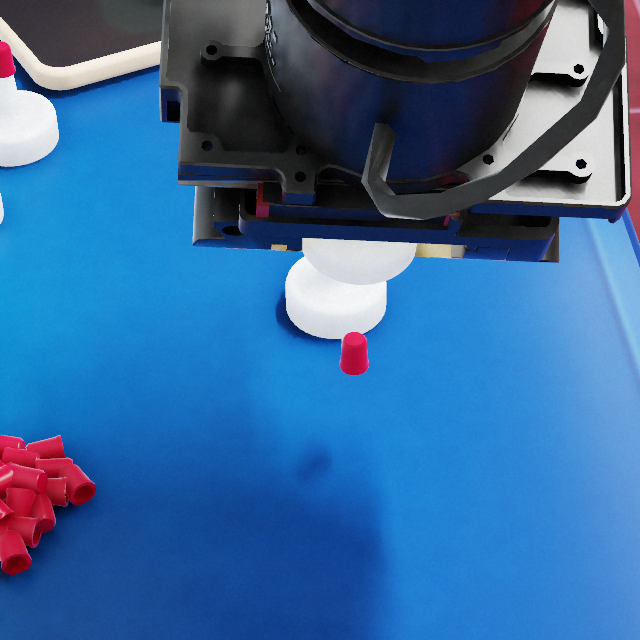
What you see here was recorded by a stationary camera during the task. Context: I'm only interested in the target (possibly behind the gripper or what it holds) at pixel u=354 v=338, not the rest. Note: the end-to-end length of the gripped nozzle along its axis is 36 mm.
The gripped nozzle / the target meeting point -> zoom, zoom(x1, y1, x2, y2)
zoom(220, 180, 480, 440)
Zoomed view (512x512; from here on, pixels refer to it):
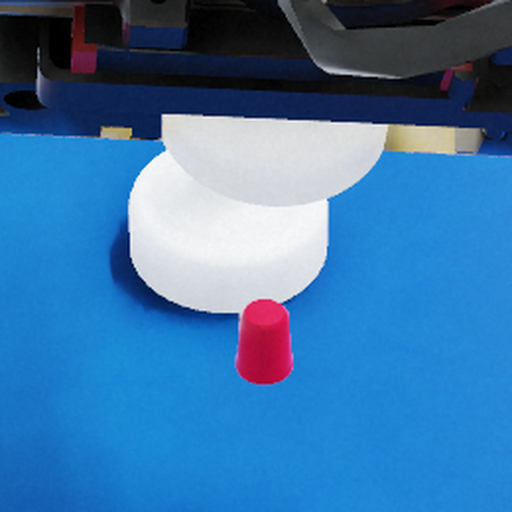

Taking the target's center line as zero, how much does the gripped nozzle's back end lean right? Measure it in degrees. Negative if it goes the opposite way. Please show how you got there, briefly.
Lower end at (272, 112)
10 mm back along its center line: (278, 67)
If it were straight, that would be at (272, 55)
The difference has a component of 6.3 px right
At about 7.46 px/mm, that's 6.3 / 7.46 = 0.8 mm
Its back end leans asin(0.8 / 10) = 5° that way, so its lower end points left
So: 5

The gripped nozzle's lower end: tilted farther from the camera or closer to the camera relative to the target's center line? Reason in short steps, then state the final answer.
Lower end at (272, 112)
10 mm back along its center line: (278, 67)
If it were straight, that would be at (272, 55)
The difference has a component of 10.3 px closer to the camera
At about 4.66 px/mm, that's 10.3 / 4.66 = 2.2 mm
Its back end leans asin(2.2 / 10) = 13° that way, so its lower end points farther from the camera
So: farther

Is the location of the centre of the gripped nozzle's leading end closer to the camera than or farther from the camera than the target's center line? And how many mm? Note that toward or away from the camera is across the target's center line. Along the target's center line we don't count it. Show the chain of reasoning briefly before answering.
Lower end at (272, 112), target at (264, 312)
Gap along the axis ≈ 38.7 mm
Pushed straight on, it lands at (271, 321)
Its miss has a component of 9.5 px closer to the camera
Scale that way ≈ 4.72 px/mm
Offset = 9.5 / 4.72 = 2.0 mm
So: closer, 2.0 mm

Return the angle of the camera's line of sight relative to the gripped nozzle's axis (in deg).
38°

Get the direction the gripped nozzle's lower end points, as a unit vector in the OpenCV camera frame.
[-0.07, 0.57, 0.82]

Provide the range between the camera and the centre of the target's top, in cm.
51.8 cm
